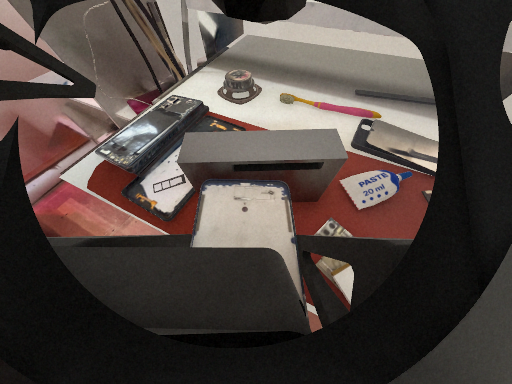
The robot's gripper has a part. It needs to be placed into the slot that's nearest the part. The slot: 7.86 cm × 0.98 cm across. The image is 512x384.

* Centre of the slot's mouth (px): (277, 167)
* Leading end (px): (245, 181)
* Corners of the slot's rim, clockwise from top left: (231, 164), (324, 162), (320, 169), (232, 171)
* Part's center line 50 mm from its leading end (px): (245, 236)
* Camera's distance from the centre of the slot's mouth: 14.2 cm
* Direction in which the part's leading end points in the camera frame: [-0.02, -0.86, 0.51]
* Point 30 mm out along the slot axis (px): (280, 197)
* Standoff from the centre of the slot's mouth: 6.3 mm
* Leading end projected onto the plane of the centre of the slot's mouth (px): (246, 176)
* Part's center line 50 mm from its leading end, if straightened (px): (245, 236)
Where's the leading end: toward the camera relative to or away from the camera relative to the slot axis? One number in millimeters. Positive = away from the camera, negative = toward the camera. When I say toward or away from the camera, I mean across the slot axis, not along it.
11.0
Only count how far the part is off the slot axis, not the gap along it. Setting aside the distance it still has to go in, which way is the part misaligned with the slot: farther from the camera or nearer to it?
Farther
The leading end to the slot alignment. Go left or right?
Right
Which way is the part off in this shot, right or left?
It's off to the left.
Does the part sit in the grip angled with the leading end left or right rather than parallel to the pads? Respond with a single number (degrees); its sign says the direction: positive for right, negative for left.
0
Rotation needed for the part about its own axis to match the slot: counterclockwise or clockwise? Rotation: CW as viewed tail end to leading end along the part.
Counterclockwise
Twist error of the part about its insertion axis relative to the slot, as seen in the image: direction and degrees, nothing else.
clockwise 5°
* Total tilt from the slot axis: 1°
